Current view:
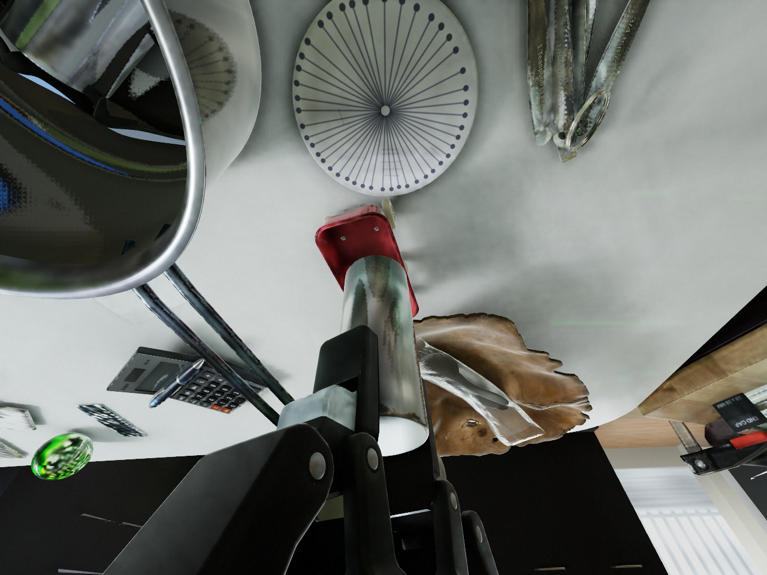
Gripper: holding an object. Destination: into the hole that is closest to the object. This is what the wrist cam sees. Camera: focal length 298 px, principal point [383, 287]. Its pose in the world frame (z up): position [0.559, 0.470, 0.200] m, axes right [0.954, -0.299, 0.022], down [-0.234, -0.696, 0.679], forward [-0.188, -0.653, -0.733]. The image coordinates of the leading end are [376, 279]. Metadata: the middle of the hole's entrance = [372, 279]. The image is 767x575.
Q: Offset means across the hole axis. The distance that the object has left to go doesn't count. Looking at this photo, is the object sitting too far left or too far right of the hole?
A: It's sitting too far right.
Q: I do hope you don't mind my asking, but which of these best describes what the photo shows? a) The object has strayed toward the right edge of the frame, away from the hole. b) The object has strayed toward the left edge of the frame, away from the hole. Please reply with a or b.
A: a
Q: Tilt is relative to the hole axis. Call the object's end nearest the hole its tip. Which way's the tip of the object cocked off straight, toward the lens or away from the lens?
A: Away
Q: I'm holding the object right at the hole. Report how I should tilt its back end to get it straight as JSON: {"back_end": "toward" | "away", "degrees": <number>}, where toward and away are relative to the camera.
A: {"back_end": "away", "degrees": 1.7}
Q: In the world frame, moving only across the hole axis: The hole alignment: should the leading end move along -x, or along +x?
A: -x
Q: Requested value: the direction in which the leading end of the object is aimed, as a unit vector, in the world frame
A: [-0.02, -0.02, -1.00]
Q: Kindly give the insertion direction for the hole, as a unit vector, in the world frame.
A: [0.00, 0.00, -1.00]
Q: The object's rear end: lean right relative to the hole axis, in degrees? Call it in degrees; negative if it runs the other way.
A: 0.6
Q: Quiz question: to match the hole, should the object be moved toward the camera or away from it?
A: Away from it
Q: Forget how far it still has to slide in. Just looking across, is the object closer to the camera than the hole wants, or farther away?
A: closer
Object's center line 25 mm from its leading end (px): [376, 314]
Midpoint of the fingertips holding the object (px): [376, 359]
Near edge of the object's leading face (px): [376, 254]
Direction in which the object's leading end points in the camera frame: [-0.03, -0.66, 0.75]
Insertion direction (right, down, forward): [-0.02, -0.68, 0.73]
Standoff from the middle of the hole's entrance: 38.1 mm
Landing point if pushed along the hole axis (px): [375, 239]
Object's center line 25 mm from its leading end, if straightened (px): [376, 315]
